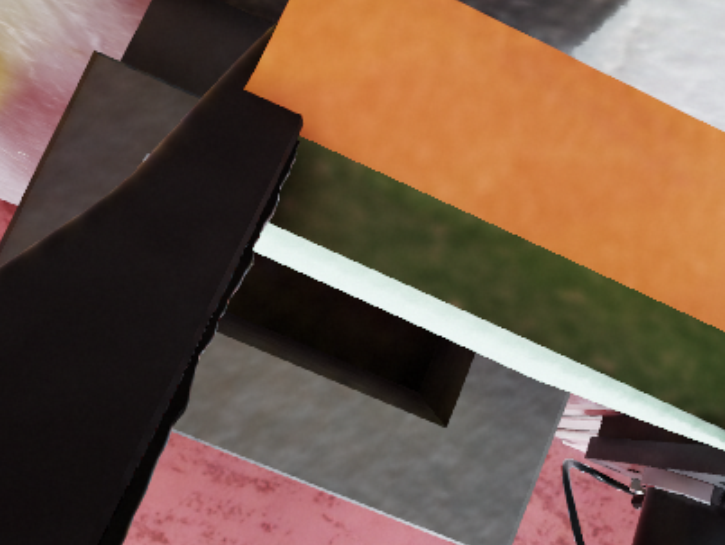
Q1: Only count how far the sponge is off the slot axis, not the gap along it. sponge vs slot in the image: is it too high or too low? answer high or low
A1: high
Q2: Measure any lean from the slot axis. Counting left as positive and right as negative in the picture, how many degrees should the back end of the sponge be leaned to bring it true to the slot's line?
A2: 2.6°
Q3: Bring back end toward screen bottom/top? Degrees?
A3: Toward screen bottom, 4.1°
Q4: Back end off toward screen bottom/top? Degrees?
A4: Toward screen top, 4.1°
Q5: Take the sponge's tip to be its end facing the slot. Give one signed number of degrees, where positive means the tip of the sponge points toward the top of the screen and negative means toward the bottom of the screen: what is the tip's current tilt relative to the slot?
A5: -4.1
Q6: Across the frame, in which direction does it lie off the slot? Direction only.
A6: right
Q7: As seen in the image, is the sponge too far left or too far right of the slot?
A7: Too far right
